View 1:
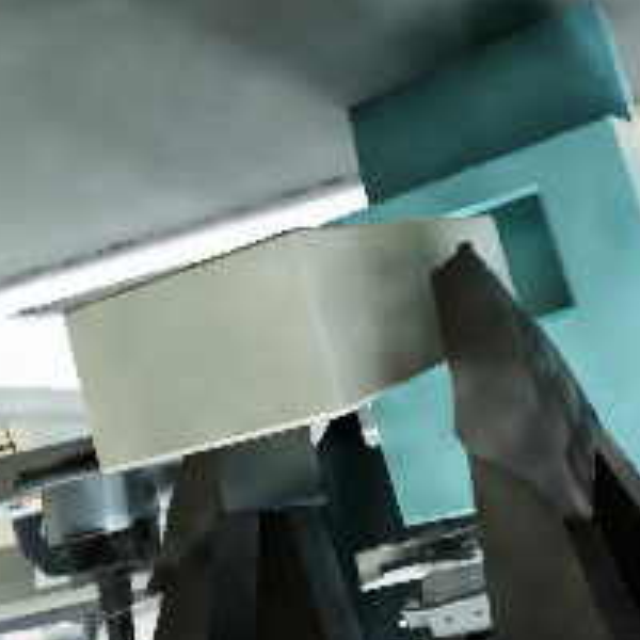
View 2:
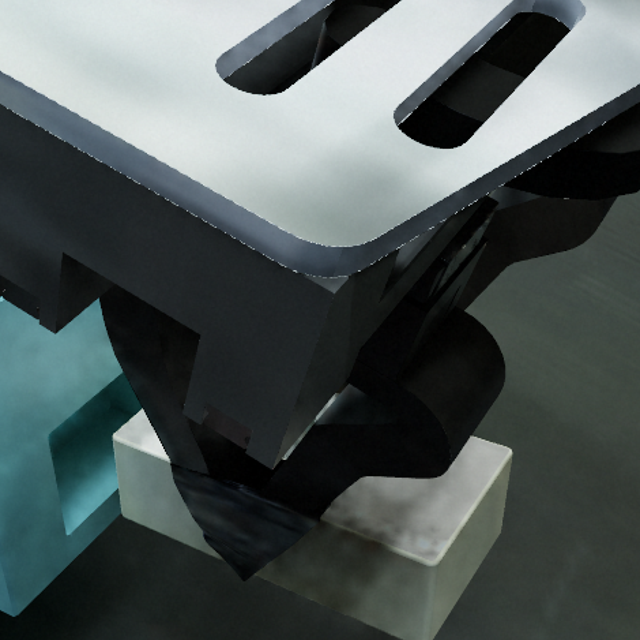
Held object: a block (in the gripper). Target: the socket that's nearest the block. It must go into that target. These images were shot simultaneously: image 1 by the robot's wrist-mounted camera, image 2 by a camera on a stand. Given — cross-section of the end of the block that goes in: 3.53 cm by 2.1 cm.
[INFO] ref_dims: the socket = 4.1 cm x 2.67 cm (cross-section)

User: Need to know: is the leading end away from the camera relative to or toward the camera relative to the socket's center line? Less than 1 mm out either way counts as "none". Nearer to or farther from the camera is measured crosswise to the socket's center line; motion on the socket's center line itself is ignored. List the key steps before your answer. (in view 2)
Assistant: View 2: leading end at (164, 431), socket at (119, 432)
View 1: leading end at (428, 291), socket at (464, 277)
Let g be the gap along the axis, d the offset away from view 2's camera, and s the offset downward in view 2
s ≈ -3.5 mm
In view 2 it looks 8.8 mm out along the axis: 0.85 g + 0.53 d = 8.8
In view 1 it looks 0.5 mm across the axis (down is positive): -0.69 d - 0.72 s = 0.5
Solving: g = 8.5 mm, d = 2.9 mm
So: Away

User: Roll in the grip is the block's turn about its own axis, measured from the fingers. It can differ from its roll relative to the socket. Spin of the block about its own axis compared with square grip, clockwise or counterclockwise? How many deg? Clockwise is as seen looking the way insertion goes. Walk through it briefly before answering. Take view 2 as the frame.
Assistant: Across its leading end, its midline runs from (160, 390) to (167, 469)
Square in the fingers, that would run from (157, 393) to (170, 467)
So it's rolled about 6° clockwise
So: Clockwise, 6 degrees

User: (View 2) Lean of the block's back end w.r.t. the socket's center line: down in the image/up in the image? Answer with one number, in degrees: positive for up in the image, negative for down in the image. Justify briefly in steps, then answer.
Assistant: Leading end at (164, 431)
50 mm back along its center line: (376, 511)
If it were straight, that would be at (378, 507)
The difference has a component of 4.6 px down in the image
At about 5.27 px/mm, that's 4.6 / 5.27 = 0.9 mm
Its back end leans asin(0.9 / 50) = 1° that way, so its leading end points up in the image
So: -1
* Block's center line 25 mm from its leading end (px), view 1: (369, 308)
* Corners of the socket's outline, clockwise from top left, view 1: (361, 245), (535, 183), (578, 313), (398, 365)
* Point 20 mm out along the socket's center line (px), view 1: (423, 290)
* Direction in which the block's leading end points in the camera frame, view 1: [0.36, -0.03, 0.93]
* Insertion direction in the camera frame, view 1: [0.37, -0.05, 0.93]
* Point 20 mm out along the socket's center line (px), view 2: (197, 461)
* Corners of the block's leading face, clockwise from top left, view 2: (107, 435), (207, 350), (211, 428), (118, 516)
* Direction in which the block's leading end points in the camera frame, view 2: [-0.84, -0.29, 0.46]
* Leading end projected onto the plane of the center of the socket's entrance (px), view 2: (131, 419)
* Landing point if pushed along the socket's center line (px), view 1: (445, 286)
